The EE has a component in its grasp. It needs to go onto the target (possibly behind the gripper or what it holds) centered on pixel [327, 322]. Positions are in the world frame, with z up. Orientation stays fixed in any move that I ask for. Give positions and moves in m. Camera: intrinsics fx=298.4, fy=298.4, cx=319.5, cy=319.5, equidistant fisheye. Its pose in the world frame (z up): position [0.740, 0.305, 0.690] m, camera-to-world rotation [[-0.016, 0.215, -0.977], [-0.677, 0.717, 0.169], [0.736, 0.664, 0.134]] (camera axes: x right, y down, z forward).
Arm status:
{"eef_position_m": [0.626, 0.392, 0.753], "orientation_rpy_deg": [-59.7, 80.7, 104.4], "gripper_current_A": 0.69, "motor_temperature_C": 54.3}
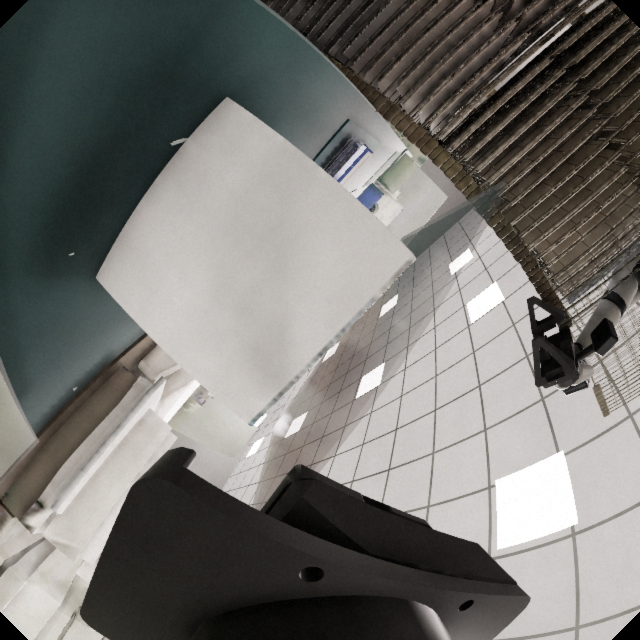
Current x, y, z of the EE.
[0.626, 0.392, 0.753]
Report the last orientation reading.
[-59.7, 80.7, 104.4]
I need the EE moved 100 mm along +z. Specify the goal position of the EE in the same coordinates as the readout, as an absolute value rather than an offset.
[0.626, 0.392, 0.853]
